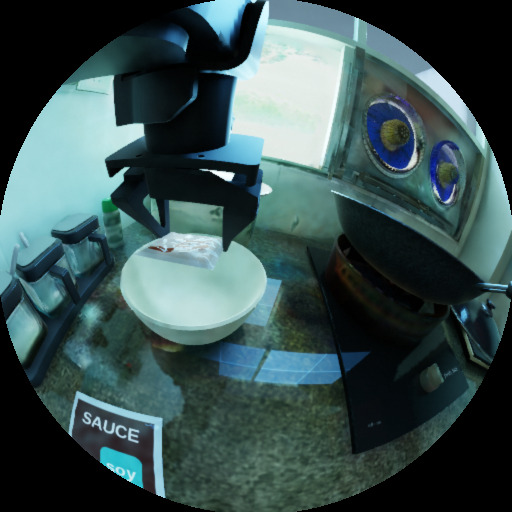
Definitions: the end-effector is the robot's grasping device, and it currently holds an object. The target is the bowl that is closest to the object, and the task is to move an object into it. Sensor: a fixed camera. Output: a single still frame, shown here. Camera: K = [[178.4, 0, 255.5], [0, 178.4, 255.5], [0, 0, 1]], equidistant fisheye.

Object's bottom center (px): (185, 246)
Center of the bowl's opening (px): (192, 265)
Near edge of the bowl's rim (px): (198, 325)
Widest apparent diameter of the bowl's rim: 141 px
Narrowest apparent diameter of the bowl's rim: 91 px
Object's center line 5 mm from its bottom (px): (186, 241)
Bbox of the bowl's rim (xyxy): [122, 234, 263, 324]
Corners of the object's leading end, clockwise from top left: (132, 254), (170, 232), (227, 241), (213, 269)
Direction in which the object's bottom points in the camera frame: [-0.18, 0.93, 0.33]
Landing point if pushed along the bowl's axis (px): (187, 276)

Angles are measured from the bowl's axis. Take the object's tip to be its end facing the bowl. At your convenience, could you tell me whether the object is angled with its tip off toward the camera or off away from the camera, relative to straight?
Toward

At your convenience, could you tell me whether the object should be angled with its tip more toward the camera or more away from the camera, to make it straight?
Away

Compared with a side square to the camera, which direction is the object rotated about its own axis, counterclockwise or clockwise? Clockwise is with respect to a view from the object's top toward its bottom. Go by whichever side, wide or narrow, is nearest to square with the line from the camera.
Clockwise

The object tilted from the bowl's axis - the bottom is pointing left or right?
Left

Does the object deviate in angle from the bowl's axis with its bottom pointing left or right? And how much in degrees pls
Left, 4°

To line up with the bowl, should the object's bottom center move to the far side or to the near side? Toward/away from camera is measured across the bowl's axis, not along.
Far side

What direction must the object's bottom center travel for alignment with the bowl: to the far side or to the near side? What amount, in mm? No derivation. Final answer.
Far side, 18.5 mm

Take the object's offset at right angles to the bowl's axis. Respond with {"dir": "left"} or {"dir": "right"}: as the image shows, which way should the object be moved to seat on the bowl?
{"dir": "right"}
